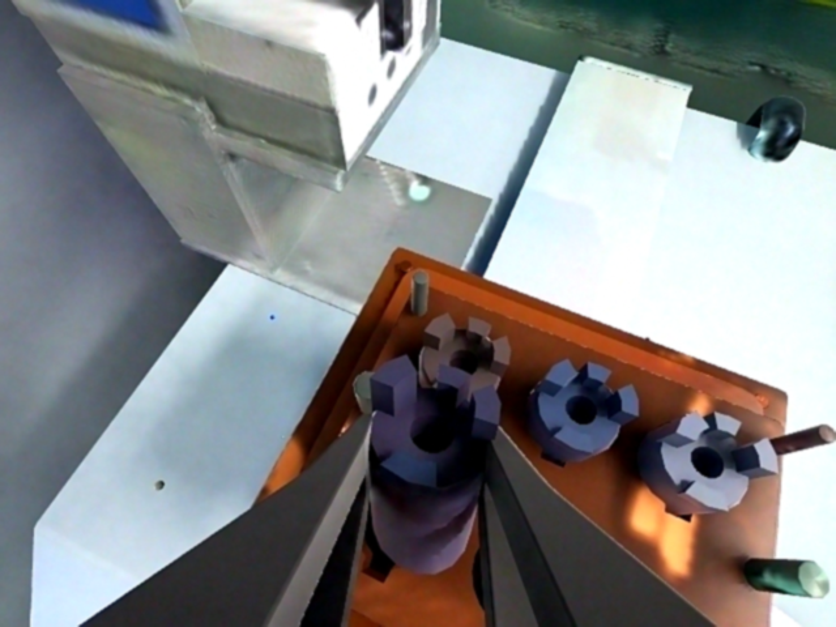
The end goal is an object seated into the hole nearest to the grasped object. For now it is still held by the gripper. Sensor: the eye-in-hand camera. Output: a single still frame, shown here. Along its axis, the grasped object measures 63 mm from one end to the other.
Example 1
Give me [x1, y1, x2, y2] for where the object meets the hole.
[210, 297, 540, 627]
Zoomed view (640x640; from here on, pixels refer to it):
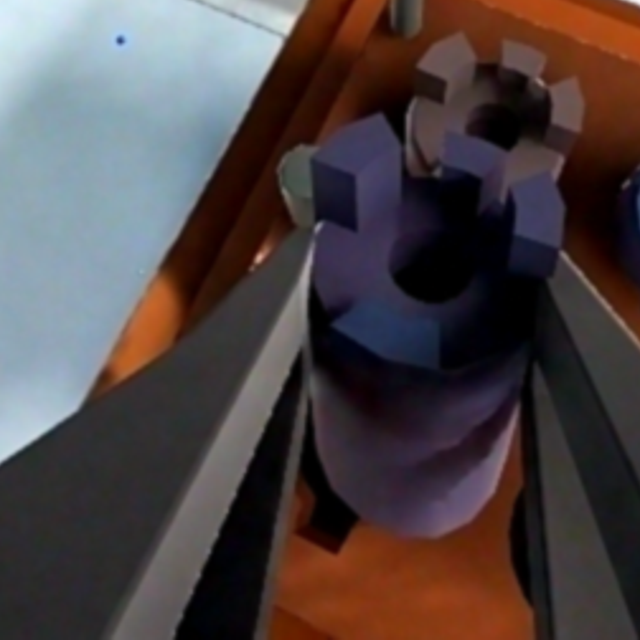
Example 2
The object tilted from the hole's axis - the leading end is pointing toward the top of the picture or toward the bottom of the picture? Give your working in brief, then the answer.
Leading end at (411, 440)
50 mm back along its center line: (423, 268)
If it were straight, that would be at (422, 420)
The difference has a component of 155.9 px toward the top of the picture
At about 9.28 px/mm, that's 155.9 / 9.28 = 16.8 mm
Its back end leans asin(16.8 / 50) = 20° that way, so its leading end points toward the bottom of the picture
Answer: Down
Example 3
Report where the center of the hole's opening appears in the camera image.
(358, 440)
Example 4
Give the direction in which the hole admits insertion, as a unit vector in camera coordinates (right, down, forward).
[-0.02, 0.45, 0.89]
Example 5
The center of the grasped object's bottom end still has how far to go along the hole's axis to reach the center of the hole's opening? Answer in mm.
Unclear from nearly end-on: roughly 0 to 15 mm. A look from the side would help.
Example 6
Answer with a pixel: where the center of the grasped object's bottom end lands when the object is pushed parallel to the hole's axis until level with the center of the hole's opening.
(410, 443)
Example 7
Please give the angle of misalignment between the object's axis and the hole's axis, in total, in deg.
20
